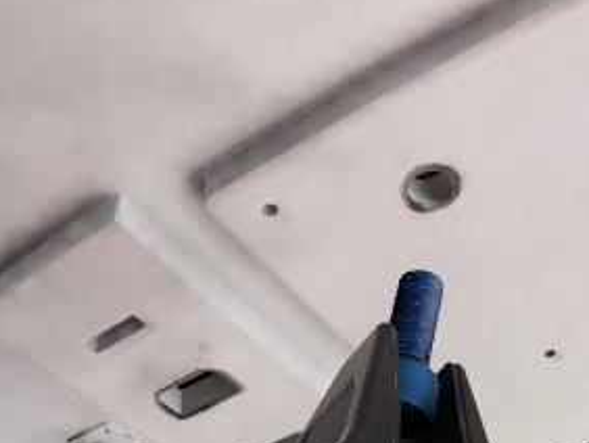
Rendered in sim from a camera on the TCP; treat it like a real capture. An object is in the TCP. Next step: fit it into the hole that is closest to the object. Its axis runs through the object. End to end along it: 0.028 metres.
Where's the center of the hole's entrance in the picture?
[430, 188]
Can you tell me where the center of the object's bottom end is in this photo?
[421, 284]
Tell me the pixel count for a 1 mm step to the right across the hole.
5.0
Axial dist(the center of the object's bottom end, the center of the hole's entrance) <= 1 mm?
No
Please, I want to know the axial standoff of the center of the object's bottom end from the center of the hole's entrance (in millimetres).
26.4
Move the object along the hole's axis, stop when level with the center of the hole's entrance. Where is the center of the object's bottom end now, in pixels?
[401, 189]
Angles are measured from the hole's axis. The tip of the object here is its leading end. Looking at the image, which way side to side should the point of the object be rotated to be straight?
Left
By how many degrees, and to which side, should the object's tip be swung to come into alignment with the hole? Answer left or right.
19 degrees, left
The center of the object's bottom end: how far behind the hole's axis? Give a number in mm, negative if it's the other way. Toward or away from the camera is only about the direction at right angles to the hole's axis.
-1.5
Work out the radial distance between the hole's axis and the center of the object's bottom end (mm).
6.0
